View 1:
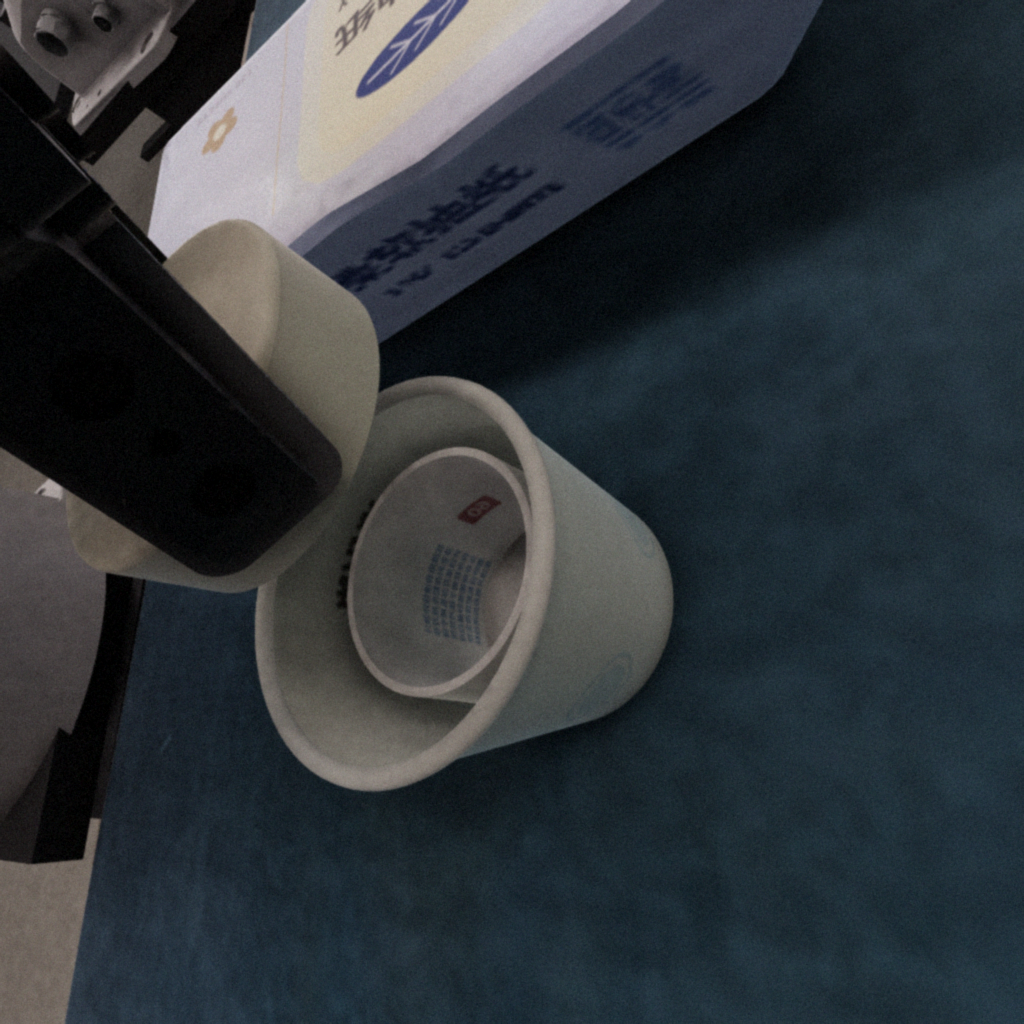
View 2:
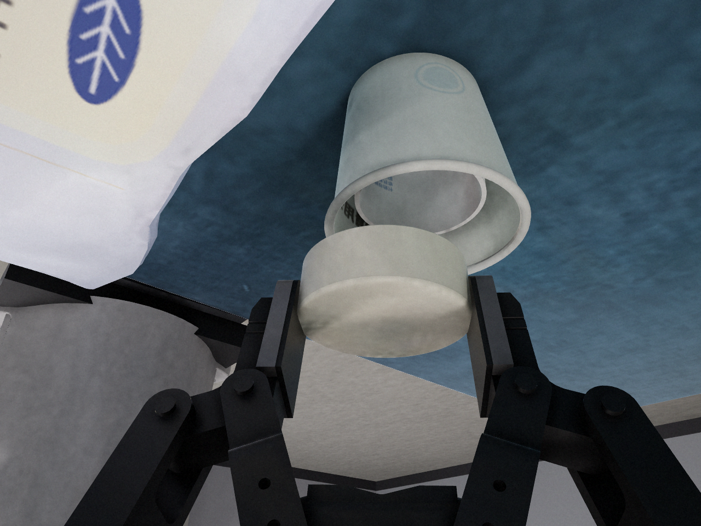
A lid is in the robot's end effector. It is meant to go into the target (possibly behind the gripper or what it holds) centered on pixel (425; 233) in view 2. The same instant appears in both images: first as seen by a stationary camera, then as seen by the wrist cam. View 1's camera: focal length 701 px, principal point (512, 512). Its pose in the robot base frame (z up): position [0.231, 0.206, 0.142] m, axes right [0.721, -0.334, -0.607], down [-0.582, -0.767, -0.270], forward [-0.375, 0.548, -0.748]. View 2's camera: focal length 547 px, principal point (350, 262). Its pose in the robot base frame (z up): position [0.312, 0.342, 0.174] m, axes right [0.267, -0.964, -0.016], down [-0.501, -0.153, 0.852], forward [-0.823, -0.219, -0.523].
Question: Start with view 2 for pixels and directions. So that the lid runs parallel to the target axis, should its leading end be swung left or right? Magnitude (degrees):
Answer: 1 deg left

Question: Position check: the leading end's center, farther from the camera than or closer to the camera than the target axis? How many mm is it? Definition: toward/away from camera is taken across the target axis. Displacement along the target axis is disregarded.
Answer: 11.1 mm closer

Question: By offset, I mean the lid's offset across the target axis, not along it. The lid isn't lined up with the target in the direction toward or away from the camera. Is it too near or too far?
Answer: Too near

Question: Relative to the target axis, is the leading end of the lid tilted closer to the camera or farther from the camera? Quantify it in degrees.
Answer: 1 deg farther
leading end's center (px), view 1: (269, 434)
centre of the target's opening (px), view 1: (376, 567)
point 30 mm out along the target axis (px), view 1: (220, 523)
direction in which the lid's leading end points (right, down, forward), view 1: [0.61, 0.28, 0.74]
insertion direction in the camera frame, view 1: [0.61, 0.27, 0.75]
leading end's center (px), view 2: (383, 271)
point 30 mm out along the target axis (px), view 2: (430, 307)
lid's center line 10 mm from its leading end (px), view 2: (384, 298)
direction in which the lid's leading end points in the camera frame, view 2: [0.03, -0.85, 0.53]
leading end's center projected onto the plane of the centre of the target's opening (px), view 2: (382, 217)
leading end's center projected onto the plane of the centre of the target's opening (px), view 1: (370, 475)

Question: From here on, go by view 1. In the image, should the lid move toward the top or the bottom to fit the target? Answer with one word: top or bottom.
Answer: bottom
